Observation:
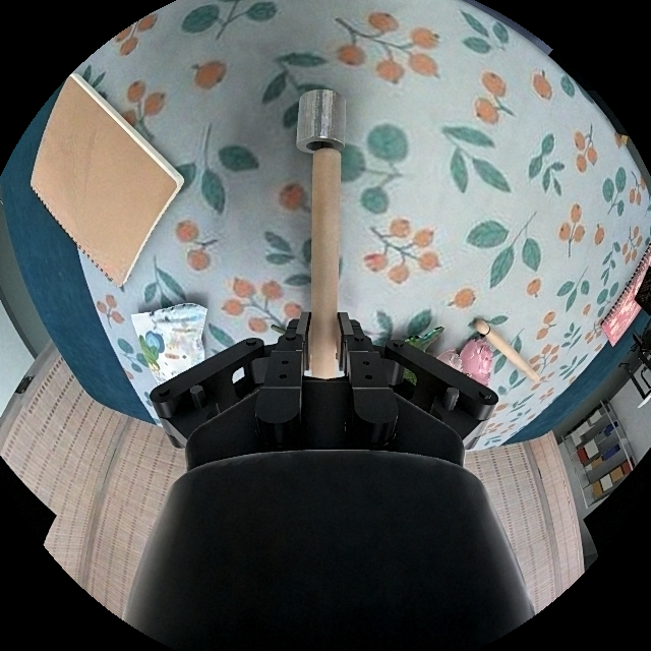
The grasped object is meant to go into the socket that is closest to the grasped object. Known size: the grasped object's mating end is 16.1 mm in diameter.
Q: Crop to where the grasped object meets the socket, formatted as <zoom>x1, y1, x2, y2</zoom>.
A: <zoom>290, 130, 410, 250</zoom>
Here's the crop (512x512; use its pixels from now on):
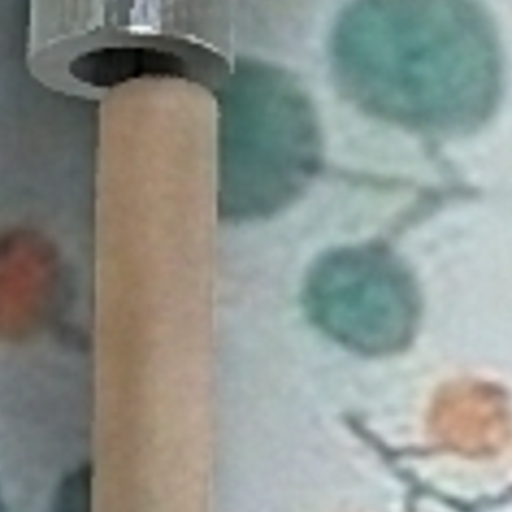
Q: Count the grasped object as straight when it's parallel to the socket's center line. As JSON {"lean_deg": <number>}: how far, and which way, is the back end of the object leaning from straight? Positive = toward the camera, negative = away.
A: {"lean_deg": -3}
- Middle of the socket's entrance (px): (130, 69)
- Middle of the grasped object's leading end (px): (159, 81)
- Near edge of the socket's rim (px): (130, 47)
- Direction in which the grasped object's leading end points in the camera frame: [0.02, -0.93, -0.37]
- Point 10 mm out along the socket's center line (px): (127, 133)
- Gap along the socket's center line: 1.8 mm
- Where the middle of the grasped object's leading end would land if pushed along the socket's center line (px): (159, 70)
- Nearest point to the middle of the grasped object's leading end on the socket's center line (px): (129, 81)
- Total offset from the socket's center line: 4.0 mm
